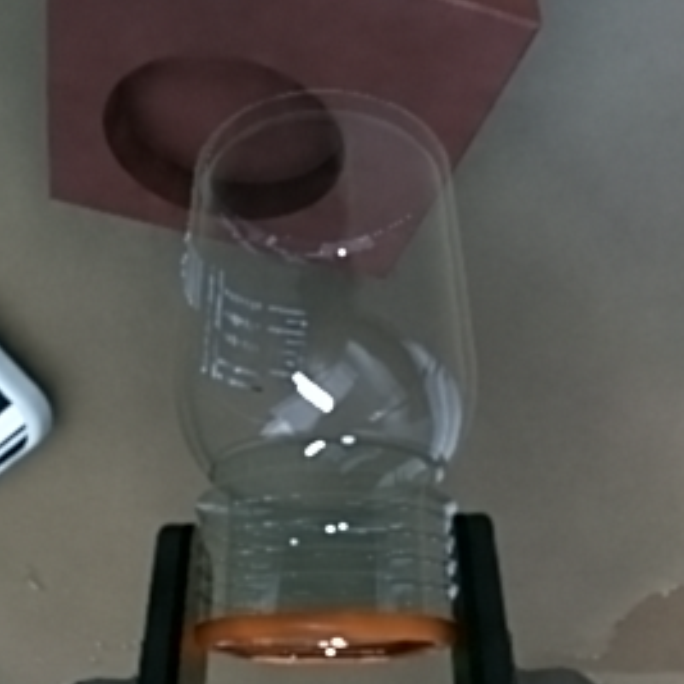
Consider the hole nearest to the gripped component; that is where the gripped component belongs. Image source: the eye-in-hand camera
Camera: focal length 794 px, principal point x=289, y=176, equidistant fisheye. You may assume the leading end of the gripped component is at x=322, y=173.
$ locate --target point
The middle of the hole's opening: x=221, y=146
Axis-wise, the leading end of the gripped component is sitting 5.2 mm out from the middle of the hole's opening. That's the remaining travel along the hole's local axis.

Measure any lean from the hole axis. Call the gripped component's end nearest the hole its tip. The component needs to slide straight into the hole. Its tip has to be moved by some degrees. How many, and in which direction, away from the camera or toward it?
2.0 degrees, toward the camera.
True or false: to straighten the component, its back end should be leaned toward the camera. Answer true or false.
false
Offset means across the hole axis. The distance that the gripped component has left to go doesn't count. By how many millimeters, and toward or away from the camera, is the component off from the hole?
3 mm toward the camera.
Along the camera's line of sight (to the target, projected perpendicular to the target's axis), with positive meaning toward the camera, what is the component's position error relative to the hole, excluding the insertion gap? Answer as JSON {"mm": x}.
{"mm": 3}
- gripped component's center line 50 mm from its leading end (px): x=325, y=378
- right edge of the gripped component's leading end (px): x=437, y=185
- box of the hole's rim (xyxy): [103, 54, 344, 220]
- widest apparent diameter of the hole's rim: 246 px
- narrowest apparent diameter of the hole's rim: 160 px
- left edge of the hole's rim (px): x=102, y=123
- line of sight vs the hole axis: 49.9°
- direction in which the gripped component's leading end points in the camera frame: [0.01, -0.76, 0.65]
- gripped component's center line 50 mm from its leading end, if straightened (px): x=293, y=378
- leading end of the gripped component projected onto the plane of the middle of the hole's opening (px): x=324, y=155
